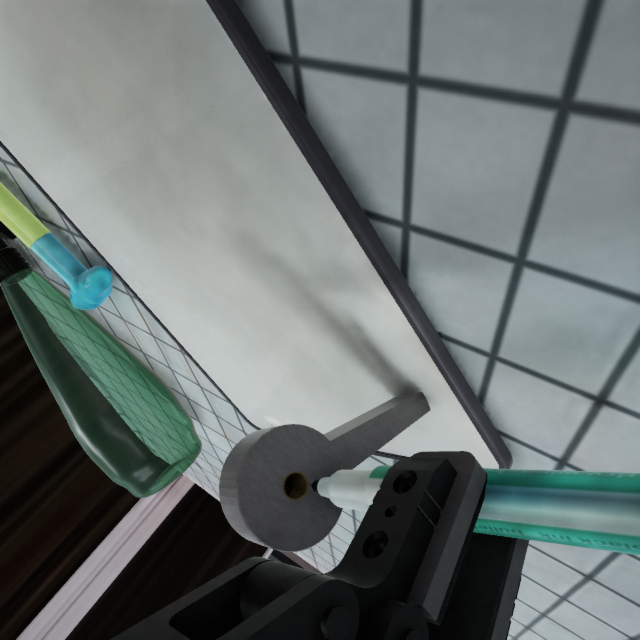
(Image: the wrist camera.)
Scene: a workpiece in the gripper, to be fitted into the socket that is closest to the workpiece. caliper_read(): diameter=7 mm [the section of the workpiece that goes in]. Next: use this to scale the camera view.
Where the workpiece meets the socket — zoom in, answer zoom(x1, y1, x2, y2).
zoom(270, 430, 370, 530)
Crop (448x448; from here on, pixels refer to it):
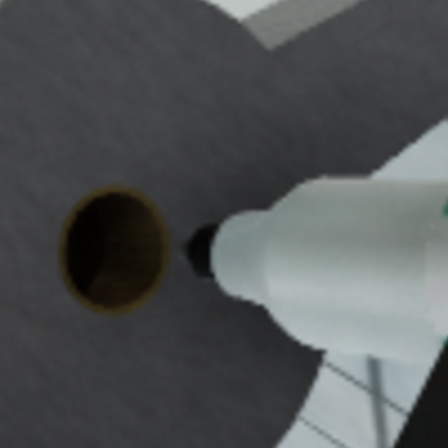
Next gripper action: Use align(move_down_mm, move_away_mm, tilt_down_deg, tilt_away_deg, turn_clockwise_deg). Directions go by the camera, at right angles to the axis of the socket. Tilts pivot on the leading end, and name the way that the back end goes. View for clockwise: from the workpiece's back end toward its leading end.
align(0.4, -5.5, 0, -11, 0)
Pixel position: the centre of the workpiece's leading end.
(187, 250)
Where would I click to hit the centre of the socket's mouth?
(114, 249)
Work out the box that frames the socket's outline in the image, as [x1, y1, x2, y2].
[65, 193, 162, 307]
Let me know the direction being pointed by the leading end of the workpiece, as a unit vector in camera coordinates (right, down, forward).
[-0.63, 0.21, 0.75]
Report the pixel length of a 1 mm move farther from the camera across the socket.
11.4
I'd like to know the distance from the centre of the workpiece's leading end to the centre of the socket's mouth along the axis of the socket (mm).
2 mm
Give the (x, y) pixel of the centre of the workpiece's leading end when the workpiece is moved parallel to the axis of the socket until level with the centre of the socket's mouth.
(176, 249)
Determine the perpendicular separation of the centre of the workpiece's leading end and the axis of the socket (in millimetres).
6 mm
